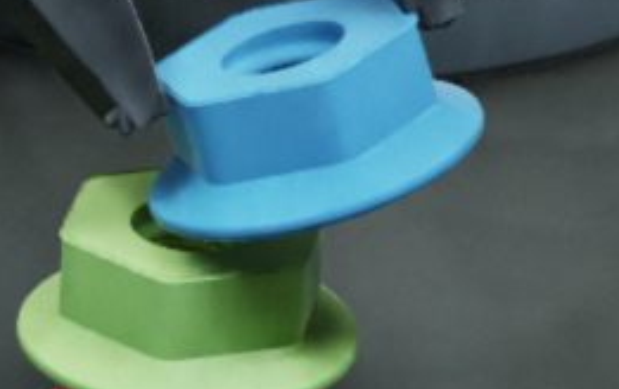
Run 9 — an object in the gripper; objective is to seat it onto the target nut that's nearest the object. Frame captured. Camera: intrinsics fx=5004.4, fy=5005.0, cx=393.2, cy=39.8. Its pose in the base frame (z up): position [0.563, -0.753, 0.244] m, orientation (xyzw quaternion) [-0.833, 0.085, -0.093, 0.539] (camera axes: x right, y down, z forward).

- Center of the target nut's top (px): (193, 220)
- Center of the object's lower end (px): (318, 167)
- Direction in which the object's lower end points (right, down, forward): [0.26, 0.91, 0.32]
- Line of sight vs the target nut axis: 64 deg
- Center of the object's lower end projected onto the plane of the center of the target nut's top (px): (314, 227)

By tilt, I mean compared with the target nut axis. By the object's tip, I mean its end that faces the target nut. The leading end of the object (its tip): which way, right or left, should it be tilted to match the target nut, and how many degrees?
Left, 19°

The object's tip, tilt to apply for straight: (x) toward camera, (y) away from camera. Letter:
y

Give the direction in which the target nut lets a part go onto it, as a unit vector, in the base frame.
[0.00, 0.00, -1.00]

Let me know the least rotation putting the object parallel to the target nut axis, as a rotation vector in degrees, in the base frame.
[9, 17, 0]

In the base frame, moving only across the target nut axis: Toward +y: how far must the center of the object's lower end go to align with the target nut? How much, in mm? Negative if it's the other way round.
3.0

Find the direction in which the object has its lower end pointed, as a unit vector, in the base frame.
[0.30, -0.15, -0.94]
